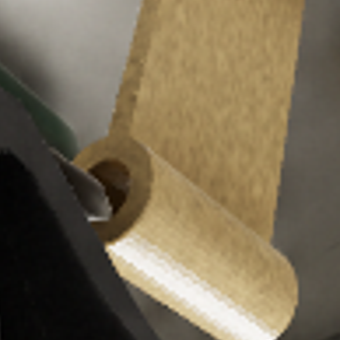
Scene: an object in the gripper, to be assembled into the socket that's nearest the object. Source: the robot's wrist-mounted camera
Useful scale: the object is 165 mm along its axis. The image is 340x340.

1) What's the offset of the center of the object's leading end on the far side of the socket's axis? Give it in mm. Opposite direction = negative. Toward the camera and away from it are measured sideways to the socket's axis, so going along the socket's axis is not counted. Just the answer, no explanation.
-5
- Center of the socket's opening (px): (103,189)
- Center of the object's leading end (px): (106,214)
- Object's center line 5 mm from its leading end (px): (84,199)
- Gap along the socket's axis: 1 mm
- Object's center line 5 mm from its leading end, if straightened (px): (86,200)
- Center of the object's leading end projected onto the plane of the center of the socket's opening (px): (112,218)
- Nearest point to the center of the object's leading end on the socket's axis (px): (97,185)
